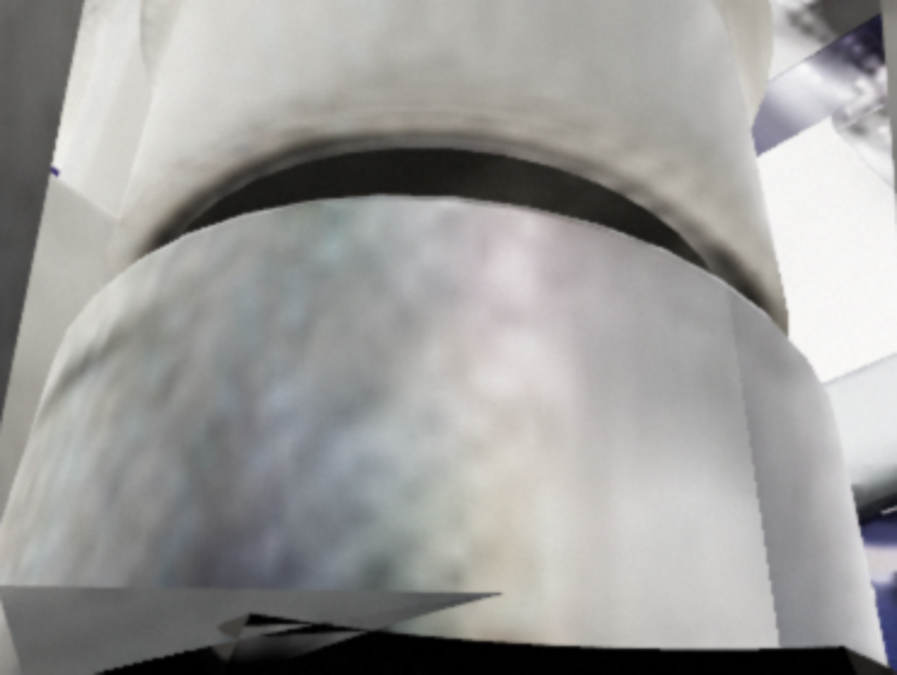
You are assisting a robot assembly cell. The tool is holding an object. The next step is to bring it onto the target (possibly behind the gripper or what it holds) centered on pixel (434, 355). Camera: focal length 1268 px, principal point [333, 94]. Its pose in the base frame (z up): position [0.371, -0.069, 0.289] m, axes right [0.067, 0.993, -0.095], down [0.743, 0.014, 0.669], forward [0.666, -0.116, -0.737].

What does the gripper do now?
Move the object 10 mm toward the camera. Then push it straight on.

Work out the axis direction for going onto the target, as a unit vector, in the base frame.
[0.00, 0.00, -1.00]

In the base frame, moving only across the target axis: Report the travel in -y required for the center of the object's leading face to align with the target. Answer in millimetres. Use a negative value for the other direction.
0

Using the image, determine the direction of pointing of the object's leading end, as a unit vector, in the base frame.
[0.00, 0.01, -1.00]
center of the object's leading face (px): [431, 455]
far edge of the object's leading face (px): [423, 631]
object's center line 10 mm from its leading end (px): [424, 570]
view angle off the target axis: 53.6°
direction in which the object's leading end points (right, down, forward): [0.11, -0.67, 0.73]
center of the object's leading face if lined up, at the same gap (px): [432, 383]
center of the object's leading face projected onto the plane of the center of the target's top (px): [432, 428]
